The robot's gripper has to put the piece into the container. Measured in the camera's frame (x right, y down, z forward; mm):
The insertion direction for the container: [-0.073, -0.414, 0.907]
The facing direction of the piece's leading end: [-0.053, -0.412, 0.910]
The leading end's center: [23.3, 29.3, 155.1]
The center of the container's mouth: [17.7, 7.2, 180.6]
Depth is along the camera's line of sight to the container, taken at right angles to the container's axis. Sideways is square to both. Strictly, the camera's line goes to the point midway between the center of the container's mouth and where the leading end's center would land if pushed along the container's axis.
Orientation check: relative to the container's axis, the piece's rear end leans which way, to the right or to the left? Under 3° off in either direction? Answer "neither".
neither
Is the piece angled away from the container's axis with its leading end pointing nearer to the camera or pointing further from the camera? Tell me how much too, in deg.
Further, 1°
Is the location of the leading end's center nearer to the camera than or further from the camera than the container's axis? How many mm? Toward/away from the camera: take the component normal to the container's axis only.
Further, 10 mm
